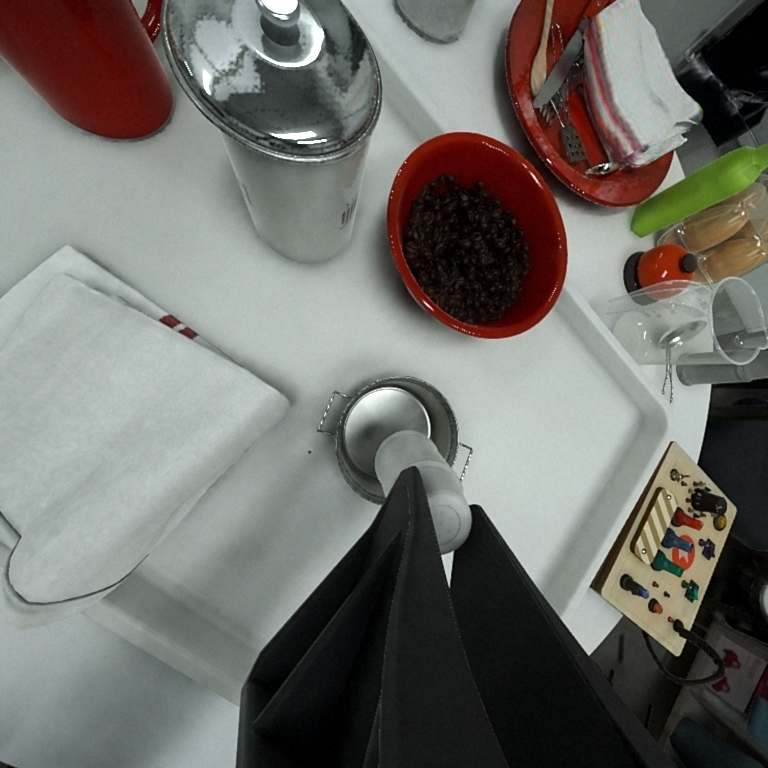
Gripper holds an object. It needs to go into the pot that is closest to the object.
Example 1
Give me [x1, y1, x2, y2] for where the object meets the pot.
[240, 290, 490, 540]
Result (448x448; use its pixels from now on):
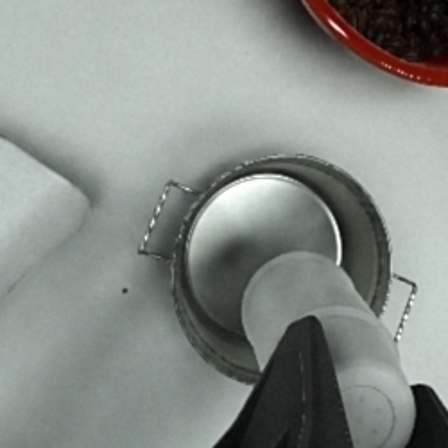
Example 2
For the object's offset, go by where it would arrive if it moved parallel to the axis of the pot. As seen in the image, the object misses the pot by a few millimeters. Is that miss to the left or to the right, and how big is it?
To the left, 1 mm
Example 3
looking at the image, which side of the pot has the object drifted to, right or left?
left
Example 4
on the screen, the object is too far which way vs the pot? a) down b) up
a
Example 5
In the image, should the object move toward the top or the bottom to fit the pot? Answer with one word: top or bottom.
top
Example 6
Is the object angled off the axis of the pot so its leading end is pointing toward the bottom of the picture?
no
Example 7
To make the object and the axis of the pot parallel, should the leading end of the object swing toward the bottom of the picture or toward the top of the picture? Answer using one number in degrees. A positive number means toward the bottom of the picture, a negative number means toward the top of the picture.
5
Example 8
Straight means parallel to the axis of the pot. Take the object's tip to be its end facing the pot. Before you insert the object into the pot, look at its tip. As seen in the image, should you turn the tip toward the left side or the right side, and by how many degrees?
The left side, 9 degrees
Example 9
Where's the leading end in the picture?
(299, 308)
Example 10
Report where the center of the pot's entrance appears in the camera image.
(289, 270)
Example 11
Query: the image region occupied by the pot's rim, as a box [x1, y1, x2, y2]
[175, 157, 389, 384]
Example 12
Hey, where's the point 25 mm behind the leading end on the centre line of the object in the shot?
(314, 336)
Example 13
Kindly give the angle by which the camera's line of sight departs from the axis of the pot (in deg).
22
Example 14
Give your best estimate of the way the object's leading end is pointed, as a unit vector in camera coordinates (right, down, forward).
[-0.10, -0.05, 0.99]
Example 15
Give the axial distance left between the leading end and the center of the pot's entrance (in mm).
16
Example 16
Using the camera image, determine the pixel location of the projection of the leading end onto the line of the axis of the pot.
(302, 278)
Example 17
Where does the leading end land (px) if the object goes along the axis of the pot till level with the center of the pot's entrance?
(286, 298)
